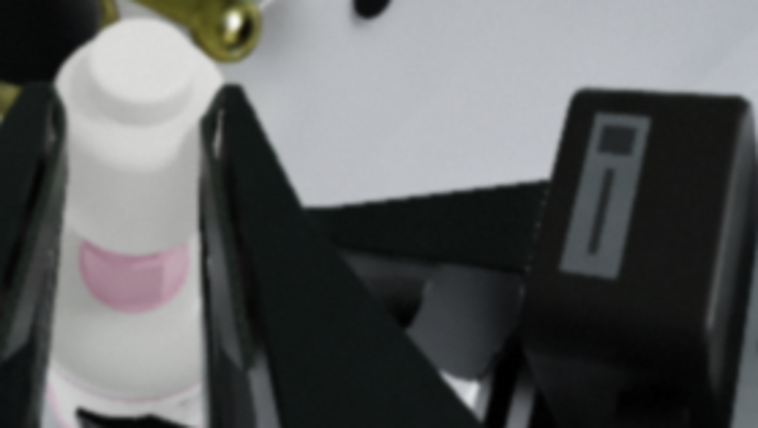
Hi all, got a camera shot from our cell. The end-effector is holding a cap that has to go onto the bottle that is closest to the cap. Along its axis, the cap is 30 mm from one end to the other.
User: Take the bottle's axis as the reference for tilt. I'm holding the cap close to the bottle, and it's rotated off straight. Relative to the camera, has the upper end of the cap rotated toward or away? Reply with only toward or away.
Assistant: away

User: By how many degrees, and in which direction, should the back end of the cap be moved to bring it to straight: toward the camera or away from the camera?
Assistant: 11°, toward the camera

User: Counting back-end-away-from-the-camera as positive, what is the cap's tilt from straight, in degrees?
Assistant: 11 degrees

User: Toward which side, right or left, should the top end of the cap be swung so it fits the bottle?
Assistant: left

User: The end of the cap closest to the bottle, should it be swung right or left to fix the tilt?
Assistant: It should be swung right.

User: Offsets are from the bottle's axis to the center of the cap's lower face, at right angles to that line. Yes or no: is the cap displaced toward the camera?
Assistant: Yes

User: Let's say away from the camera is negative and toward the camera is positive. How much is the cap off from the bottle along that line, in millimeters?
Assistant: +3.8 mm

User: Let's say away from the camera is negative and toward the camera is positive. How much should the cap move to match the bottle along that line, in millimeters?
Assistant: -3.8 mm
